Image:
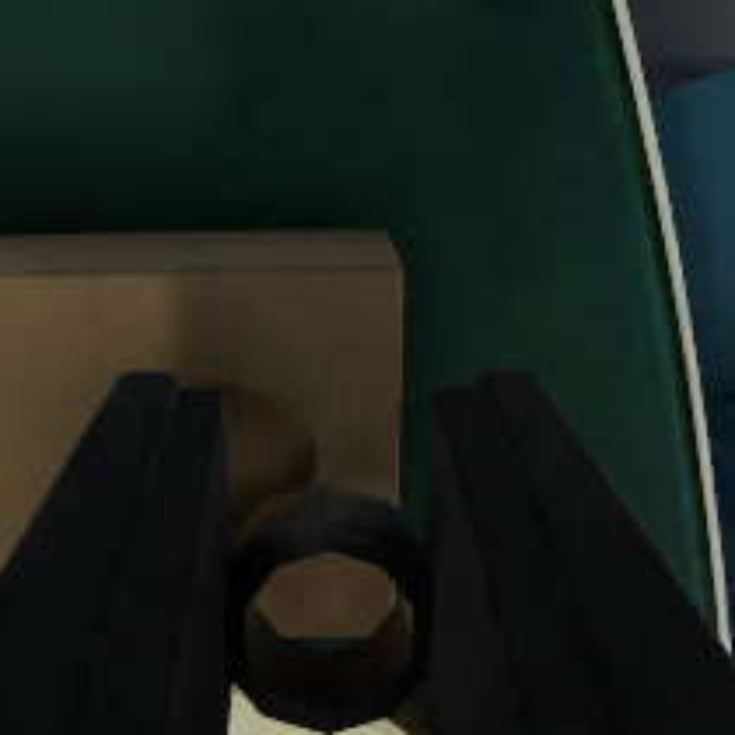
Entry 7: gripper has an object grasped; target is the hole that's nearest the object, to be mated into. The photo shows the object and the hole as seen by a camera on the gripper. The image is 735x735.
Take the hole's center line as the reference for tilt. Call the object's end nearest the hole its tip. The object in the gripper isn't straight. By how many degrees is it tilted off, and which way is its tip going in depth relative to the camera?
9°, tip away from the camera
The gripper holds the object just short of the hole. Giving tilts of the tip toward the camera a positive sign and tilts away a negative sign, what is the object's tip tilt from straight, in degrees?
-9°
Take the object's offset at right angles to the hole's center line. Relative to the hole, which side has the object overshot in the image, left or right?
Right
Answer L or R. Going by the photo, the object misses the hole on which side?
R
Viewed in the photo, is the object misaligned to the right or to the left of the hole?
Right
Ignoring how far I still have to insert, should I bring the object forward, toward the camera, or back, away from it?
I should bring it forward.
